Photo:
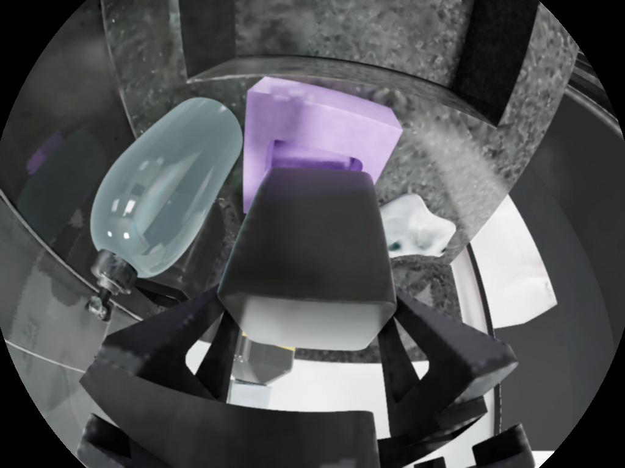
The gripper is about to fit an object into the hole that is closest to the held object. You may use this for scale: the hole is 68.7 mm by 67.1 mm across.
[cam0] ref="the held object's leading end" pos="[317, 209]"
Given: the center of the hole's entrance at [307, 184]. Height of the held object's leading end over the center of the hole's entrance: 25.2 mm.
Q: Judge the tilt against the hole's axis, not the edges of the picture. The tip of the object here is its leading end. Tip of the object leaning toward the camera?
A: No
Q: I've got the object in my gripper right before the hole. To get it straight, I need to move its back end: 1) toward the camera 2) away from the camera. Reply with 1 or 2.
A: 2
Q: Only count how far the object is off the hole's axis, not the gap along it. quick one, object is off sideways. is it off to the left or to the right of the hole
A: to the right
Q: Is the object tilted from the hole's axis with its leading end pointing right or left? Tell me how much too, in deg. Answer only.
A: 0 deg
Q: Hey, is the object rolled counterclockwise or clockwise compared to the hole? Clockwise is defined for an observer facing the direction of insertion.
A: counterclockwise
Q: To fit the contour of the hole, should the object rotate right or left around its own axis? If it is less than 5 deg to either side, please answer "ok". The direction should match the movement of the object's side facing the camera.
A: right
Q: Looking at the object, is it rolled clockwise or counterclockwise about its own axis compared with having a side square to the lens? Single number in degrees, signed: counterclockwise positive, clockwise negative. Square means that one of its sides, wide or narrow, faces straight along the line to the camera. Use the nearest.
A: 3
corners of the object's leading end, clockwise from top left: [263, 166], [374, 172], [358, 244], [274, 239]
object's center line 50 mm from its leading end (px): [311, 269]
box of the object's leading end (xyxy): [263, 166, 374, 244]
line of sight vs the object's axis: 40 deg
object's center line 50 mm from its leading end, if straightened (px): [310, 274]
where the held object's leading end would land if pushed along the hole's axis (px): [319, 186]
